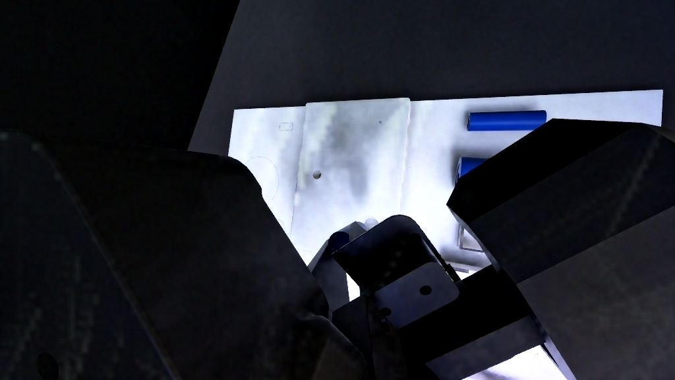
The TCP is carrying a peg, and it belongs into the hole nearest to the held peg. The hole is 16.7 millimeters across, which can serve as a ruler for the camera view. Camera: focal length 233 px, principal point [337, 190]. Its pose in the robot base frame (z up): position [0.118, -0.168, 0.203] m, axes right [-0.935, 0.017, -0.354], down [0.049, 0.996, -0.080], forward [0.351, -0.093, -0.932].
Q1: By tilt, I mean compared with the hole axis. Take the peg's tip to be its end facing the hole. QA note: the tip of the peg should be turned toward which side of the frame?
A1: Right
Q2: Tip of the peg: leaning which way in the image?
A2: Left
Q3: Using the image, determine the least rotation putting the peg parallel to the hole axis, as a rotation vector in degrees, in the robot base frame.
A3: [4, 4, 0]
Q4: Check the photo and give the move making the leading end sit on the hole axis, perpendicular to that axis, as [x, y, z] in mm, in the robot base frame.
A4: [-2.9, -2.1, 0.0]
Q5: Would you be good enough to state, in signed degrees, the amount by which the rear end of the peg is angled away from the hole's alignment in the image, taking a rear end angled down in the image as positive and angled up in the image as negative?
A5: +4°
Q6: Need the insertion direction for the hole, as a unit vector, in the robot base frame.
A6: [0.00, 0.00, -1.00]
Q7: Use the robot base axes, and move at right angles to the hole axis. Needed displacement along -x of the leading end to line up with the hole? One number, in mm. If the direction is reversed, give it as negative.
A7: 2.9
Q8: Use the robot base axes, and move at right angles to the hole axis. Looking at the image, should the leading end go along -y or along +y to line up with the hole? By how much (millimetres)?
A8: -y, 2.1 mm
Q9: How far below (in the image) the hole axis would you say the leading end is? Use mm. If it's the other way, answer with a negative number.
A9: 2.1
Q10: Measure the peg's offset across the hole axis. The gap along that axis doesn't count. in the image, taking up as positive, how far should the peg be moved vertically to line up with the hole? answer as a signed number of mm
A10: +2.1 mm
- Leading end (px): [357, 231]
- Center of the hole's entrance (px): [369, 226]
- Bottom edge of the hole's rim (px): [370, 235]
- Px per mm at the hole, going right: 1.1
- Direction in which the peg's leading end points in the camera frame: [0.29, 0.01, 0.96]
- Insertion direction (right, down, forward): [0.35, 0.08, 0.93]
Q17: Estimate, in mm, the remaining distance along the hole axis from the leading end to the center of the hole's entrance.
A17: Hard to tell from nearly end-on: roughly 18 to 40 mm. A look from the side would help.
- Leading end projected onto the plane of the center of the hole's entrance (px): [366, 228]
